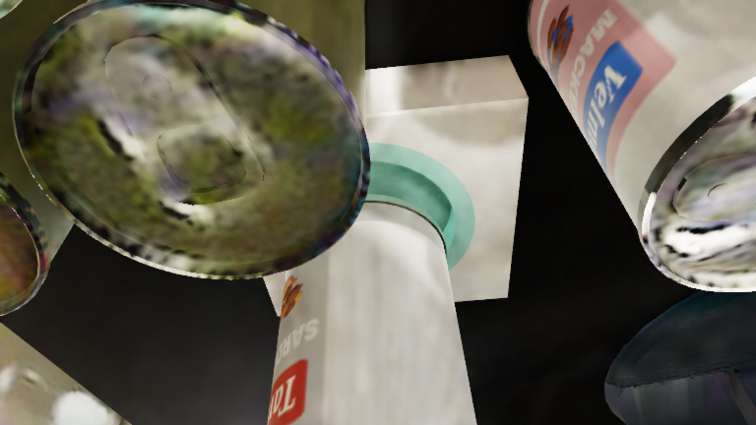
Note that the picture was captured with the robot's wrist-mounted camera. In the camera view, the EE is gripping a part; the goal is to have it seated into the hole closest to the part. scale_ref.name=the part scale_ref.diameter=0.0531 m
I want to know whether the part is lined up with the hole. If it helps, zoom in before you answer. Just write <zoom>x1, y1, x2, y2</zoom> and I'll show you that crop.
<zoom>150, 40, 530, 420</zoom>
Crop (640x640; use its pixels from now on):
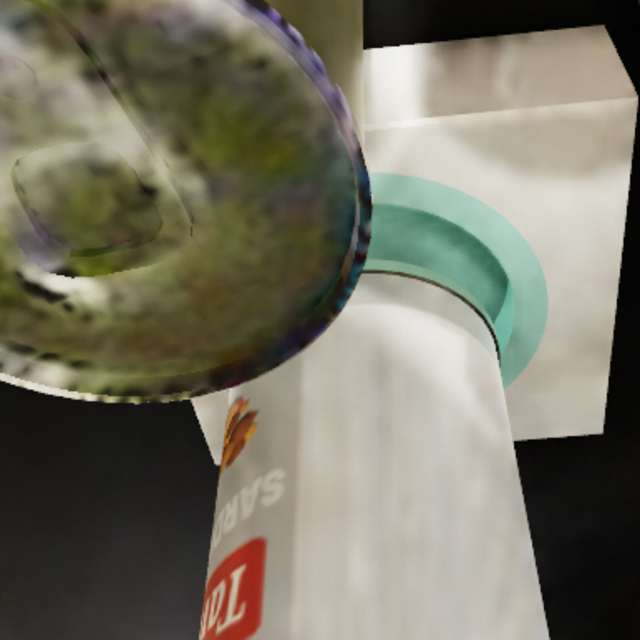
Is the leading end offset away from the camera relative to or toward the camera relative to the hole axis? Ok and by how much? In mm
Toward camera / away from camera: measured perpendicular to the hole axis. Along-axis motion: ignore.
Away, 5 mm
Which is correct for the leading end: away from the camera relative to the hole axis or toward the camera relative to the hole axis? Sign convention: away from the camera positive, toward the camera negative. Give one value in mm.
5
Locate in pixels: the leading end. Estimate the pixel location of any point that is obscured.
(365, 361)
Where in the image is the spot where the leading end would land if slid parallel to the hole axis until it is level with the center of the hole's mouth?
(365, 342)
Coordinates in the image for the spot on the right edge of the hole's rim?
(514, 320)
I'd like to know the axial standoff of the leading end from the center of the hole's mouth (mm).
5 mm
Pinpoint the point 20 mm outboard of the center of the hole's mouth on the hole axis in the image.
(368, 398)
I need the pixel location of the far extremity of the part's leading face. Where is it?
(366, 444)
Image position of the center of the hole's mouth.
(367, 322)
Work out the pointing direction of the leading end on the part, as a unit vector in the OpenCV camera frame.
[-0.04, -0.67, 0.74]
